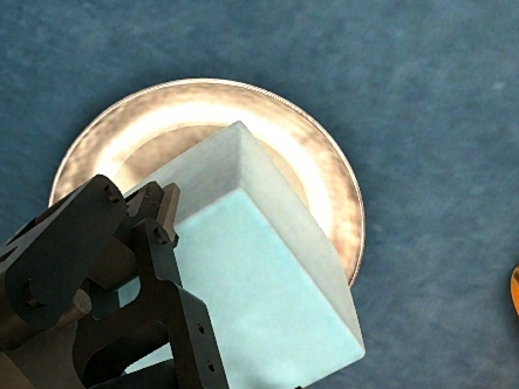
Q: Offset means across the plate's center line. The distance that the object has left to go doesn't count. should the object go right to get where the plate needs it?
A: no
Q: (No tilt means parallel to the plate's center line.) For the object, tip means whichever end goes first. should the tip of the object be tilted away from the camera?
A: yes
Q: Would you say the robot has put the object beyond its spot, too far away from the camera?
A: No
